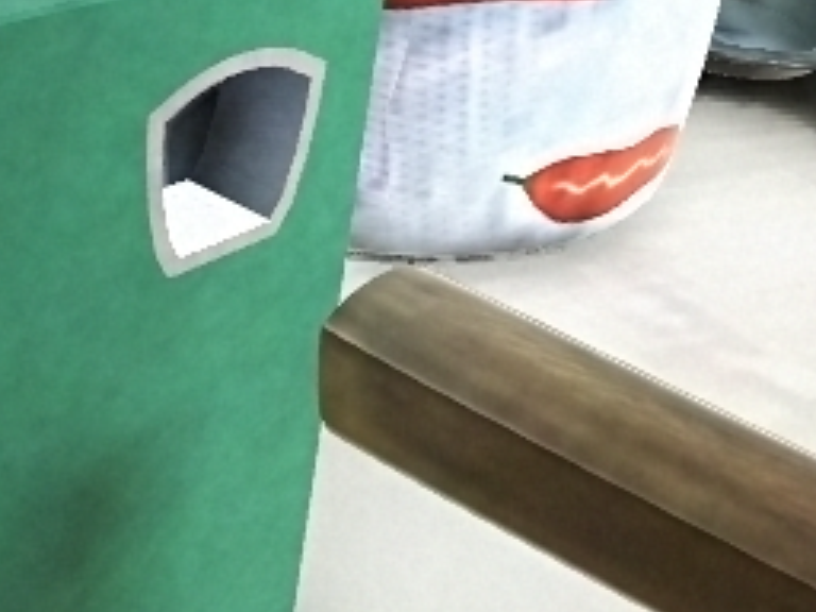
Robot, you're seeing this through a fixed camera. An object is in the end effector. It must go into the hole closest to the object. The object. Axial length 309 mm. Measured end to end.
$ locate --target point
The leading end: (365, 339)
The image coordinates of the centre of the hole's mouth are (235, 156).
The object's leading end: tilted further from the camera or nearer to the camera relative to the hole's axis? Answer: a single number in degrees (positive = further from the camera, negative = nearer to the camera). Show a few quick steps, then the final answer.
If it were straight, the object would be seen about 60° from end-on
It's seen about 61° from end-on
Its rear end leans 61 - 60 = 1° further from the camera, so its leading end points nearer to the camera
Answer: -1
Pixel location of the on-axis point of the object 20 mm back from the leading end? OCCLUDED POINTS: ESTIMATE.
(565, 446)
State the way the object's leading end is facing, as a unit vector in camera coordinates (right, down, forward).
[-0.83, -0.36, 0.42]
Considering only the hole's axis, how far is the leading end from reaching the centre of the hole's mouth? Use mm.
20.0 mm
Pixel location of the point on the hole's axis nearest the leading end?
(412, 244)
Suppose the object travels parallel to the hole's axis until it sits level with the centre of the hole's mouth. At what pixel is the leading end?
(190, 246)
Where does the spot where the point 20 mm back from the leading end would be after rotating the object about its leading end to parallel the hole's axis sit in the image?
(564, 446)
